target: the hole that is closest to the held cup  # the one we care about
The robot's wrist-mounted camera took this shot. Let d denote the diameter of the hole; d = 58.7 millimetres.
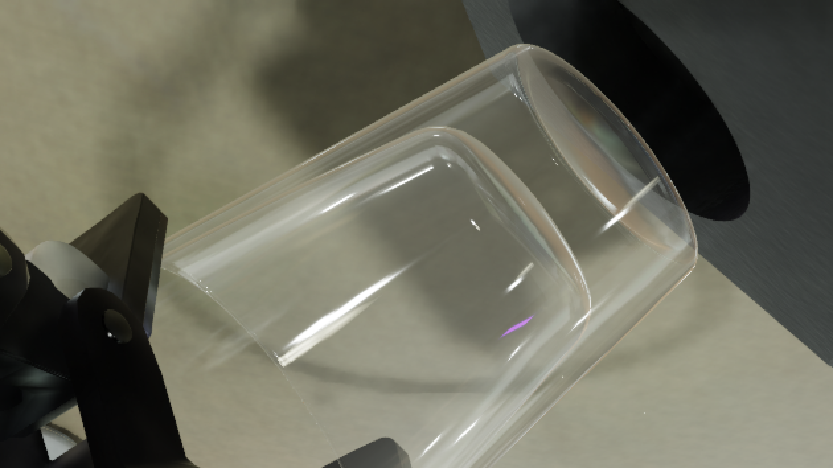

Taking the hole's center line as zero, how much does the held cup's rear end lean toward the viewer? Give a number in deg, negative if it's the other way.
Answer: 0.5

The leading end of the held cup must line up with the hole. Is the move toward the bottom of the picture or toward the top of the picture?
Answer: Up

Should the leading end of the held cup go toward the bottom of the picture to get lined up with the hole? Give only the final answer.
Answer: No

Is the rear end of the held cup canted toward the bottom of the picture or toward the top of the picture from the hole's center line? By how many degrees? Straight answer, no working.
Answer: Up, 3.5 degrees

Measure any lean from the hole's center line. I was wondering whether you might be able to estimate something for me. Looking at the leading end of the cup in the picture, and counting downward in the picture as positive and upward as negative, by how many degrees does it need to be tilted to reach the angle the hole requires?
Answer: -3.5°

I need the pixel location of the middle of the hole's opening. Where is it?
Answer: (616,97)

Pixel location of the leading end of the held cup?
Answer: (600,156)

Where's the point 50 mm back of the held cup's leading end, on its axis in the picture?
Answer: (378,321)

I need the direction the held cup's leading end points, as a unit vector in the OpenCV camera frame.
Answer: [0.79, -0.60, -0.13]

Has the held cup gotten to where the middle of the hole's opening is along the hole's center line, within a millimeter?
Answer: No

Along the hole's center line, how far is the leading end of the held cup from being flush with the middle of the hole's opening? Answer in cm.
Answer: 0.89 cm

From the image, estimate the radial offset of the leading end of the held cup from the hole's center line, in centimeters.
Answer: 0.63 cm
